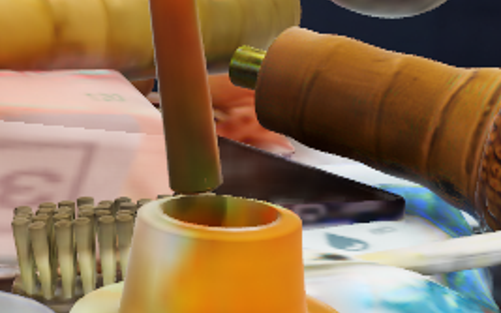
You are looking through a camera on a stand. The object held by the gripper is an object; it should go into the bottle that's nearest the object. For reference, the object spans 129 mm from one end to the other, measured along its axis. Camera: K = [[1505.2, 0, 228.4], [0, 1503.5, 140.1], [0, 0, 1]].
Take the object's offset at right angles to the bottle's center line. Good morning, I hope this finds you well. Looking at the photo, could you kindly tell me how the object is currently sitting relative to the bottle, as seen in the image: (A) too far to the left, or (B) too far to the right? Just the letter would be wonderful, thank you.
A
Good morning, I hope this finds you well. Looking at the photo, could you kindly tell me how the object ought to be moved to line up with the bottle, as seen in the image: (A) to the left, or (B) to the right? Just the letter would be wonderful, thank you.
B
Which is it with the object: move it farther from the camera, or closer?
Move it closer to the camera, 4.2 mm.
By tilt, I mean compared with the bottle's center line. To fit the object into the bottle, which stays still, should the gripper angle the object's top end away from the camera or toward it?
Angle the top end 4.0 degrees toward the camera.
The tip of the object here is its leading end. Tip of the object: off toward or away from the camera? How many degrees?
Toward, 4.0°
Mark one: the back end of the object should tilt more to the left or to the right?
right
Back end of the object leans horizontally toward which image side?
Left
